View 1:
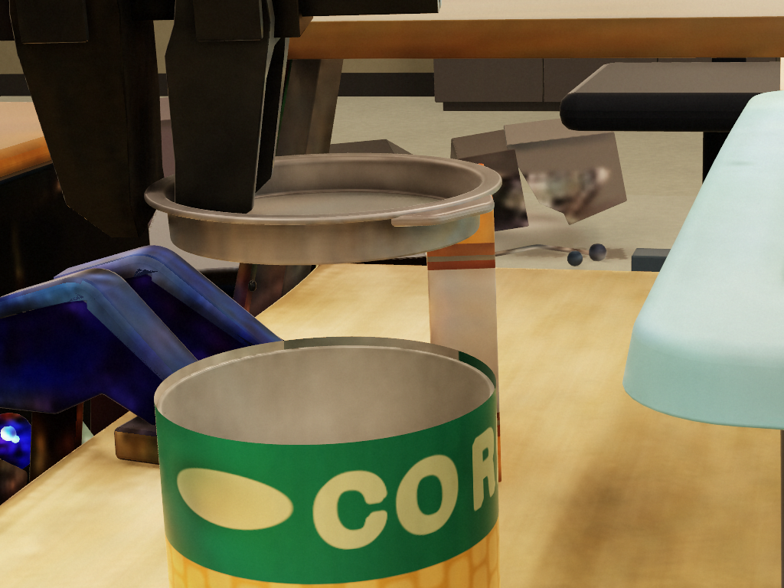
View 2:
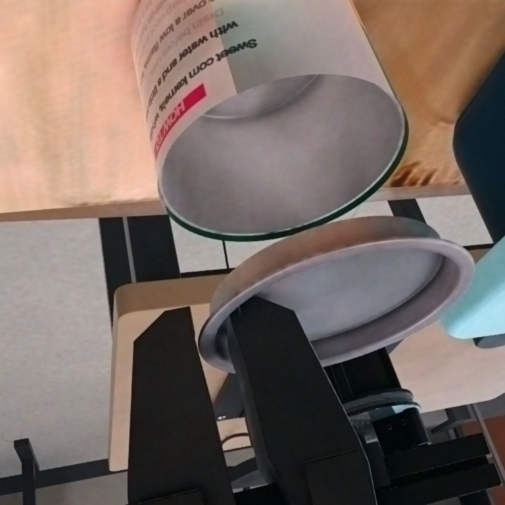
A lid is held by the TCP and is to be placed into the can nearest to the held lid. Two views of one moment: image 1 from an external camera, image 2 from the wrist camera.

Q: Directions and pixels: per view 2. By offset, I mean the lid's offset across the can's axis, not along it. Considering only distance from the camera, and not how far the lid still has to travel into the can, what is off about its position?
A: It is too far from the camera
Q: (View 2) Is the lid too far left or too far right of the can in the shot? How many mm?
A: Right, 1 mm
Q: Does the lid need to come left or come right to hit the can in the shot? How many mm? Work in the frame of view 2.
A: Left, 1 mm
